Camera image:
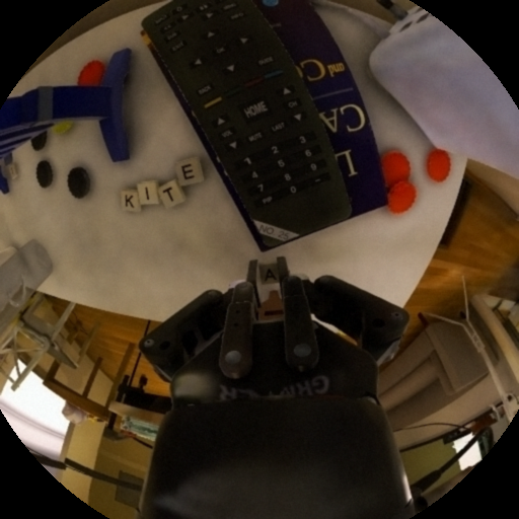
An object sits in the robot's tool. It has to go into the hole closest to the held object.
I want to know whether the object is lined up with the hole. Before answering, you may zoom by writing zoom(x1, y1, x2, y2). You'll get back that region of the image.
zoom(210, 230, 320, 340)
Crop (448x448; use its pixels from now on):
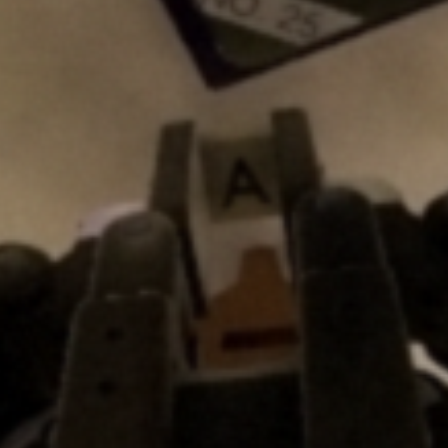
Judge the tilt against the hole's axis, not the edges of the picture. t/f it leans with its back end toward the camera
false
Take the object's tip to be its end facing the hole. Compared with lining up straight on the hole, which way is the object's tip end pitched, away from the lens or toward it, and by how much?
Toward the lens, 7°
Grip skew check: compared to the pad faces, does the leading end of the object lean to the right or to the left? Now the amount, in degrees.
0 degrees
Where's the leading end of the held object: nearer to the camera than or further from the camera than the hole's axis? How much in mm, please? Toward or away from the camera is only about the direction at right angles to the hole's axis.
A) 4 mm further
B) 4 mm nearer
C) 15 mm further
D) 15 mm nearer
A
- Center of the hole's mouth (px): (264,338)
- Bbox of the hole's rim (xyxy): [220, 324, 309, 351]
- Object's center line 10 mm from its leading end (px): (242,174)
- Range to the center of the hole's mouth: 19.5 cm
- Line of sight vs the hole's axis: 41 degrees
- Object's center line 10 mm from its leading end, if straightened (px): (243,177)
